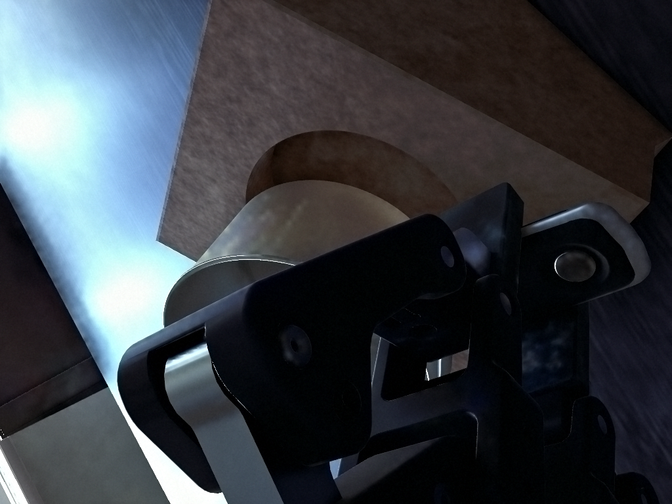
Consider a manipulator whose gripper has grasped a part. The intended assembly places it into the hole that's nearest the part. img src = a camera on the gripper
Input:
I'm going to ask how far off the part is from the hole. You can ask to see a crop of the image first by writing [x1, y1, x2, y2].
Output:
[140, 40, 550, 450]
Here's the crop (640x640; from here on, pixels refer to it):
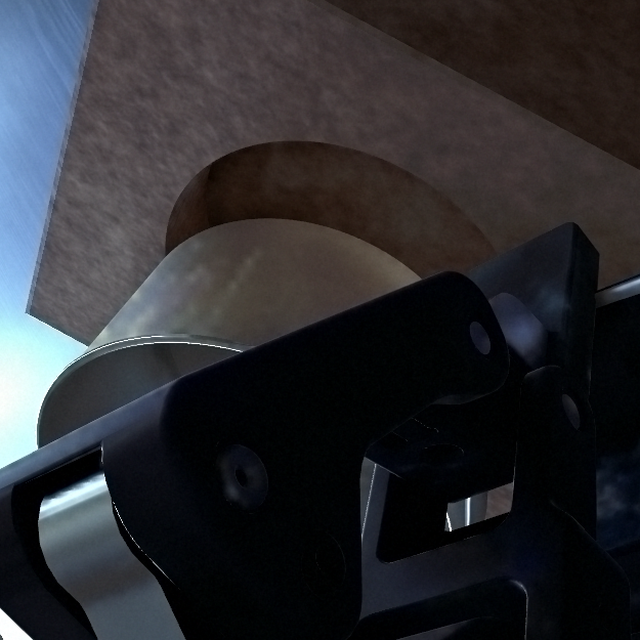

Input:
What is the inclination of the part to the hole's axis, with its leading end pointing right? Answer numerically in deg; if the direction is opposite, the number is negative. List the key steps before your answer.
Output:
Leading end at [306, 359]
10 mm back along its center line: [293, 389]
If it were straight, that would be at [290, 389]
The difference has a component of 2.3 px right
At about 4.57 px/mm, that's 2.3 / 4.57 = 0.5 mm
Its tail end leans asin(0.5 / 10) = 3° that way, so its leading end points left
So: -3

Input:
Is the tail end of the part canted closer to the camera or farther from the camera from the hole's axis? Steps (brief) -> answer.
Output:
If it were straight, the part would be seen about 48° from end-on
It's seen about 46° from end-on
Its tail end leans 48 - 46 = 2° closer to the camera, so its leading end points farther from the camera
So: Closer

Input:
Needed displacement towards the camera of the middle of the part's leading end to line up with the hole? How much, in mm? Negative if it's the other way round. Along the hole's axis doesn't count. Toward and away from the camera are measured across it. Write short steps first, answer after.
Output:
Leading end at [306, 359], hole at [334, 303]
Gap along the axis ≈ 7.9 mm
Pushed straight in, it lands at [318, 337]
Its miss has a component of 36.9 px farther from the camera
Scale that way ≈ 3.08 px/mm
Offset = 36.9 / 3.08 = 12.0 mm
So: 12.0

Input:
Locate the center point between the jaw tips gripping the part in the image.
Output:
[584, 331]

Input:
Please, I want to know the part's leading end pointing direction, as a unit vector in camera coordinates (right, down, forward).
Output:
[0.30, -0.63, 0.72]

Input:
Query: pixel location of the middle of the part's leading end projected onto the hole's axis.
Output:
[322, 326]
